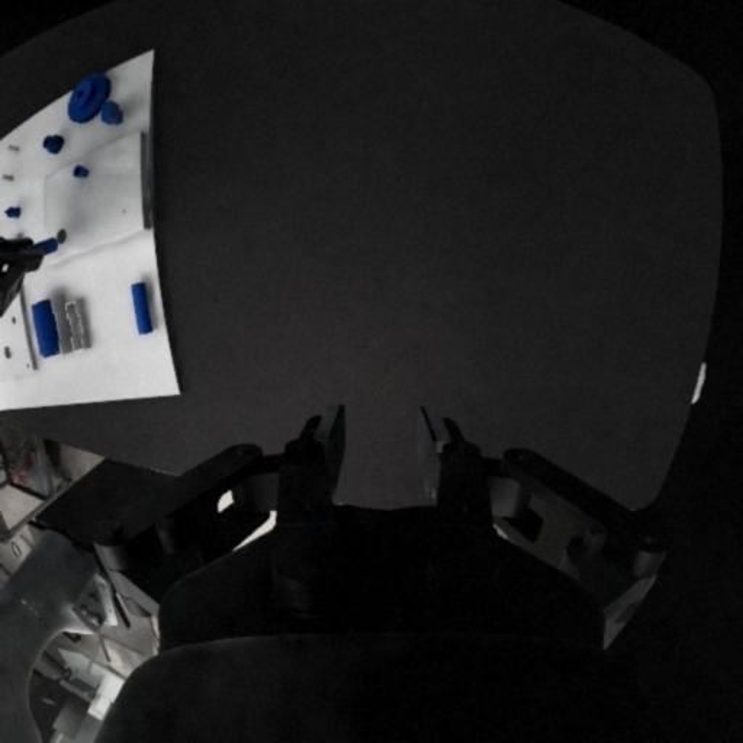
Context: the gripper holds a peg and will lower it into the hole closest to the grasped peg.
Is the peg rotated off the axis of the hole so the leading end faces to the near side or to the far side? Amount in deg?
Hard to tell from this view: probably between 17 degrees to the near side and 17 degrees to the far side. I'd look again from closer, or from another side.

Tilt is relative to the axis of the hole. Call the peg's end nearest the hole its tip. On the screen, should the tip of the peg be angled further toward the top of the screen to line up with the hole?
No

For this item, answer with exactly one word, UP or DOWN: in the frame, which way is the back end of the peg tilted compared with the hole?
DOWN

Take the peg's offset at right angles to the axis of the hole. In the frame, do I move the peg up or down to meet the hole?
up

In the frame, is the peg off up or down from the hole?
down

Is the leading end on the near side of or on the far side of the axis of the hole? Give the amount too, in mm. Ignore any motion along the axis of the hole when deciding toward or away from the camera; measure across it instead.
Unclear from this view: somewhere between 0.0 mm and 11.0 mm to the far side. A closer look or another angle would help.

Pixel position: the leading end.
(53, 244)

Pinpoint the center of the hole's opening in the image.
(61, 236)

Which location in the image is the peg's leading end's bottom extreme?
(54, 251)

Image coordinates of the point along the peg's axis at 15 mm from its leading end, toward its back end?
(44, 248)

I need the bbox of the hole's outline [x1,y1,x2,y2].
[56, 229, 66, 244]

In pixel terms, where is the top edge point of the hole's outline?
(62, 228)

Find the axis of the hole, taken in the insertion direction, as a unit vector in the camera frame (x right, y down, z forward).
[0.01, -0.26, 0.96]

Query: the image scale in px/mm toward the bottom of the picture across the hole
0.9

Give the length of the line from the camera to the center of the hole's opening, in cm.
46.2 cm

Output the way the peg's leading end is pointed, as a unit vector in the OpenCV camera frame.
[0.09, -0.50, 0.86]

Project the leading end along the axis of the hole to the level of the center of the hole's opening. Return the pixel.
(59, 244)

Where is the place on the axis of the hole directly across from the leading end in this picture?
(55, 236)

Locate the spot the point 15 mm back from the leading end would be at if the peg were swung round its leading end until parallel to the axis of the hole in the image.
(44, 244)
